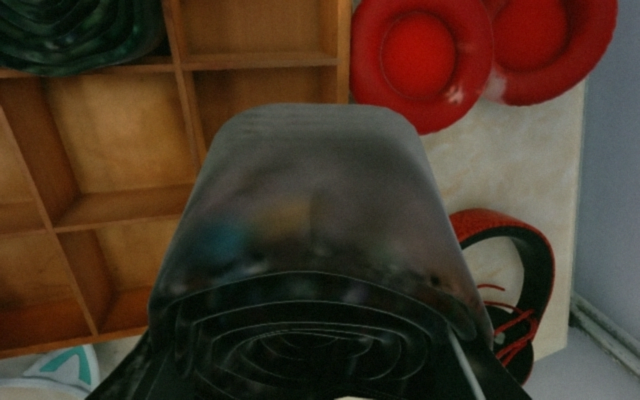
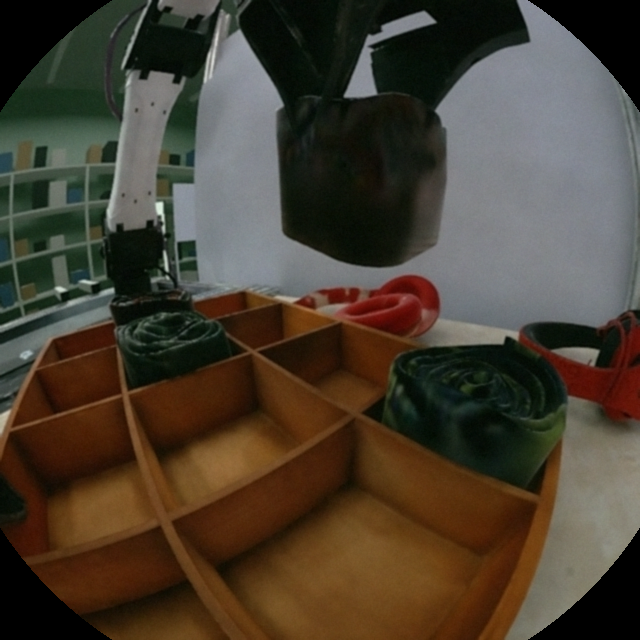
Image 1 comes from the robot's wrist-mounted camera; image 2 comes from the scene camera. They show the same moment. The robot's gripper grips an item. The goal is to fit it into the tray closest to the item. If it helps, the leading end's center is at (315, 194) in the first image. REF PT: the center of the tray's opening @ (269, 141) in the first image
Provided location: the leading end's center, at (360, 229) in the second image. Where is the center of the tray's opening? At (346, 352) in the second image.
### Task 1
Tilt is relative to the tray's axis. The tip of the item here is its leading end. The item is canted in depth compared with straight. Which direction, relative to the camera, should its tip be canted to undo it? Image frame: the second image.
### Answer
Toward the camera
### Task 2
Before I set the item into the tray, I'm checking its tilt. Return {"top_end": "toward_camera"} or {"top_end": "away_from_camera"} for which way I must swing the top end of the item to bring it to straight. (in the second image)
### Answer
{"top_end": "away_from_camera"}
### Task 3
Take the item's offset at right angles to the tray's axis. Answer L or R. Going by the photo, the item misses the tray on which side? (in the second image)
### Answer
R
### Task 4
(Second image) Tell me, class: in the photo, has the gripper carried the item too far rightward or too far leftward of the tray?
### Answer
It has carried it too far rightward.
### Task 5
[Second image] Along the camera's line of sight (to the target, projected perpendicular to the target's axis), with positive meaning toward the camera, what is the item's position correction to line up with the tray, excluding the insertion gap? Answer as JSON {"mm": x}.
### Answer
{"mm": 9}
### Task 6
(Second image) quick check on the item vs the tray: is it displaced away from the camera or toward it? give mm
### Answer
away from the camera, 9 mm
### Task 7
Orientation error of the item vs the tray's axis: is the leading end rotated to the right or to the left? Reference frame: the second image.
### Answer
Left
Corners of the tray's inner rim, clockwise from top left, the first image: (182, 70), (337, 64), (335, 195), (207, 210)
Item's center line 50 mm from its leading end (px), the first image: (315, 306)
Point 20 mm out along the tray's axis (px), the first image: (273, 152)
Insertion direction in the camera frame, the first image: [-0.23, -0.45, 0.86]
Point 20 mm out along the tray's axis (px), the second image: (347, 322)
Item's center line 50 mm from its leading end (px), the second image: (367, 144)
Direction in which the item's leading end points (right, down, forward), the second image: [-0.02, 0.77, 0.64]
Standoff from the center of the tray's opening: 74 mm
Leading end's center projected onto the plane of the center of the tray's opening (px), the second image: (356, 347)
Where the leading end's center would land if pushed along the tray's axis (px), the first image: (287, 139)
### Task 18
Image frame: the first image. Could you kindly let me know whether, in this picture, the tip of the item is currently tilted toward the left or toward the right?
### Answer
The tip is tilted toward the right.
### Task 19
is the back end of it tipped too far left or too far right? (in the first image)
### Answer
left
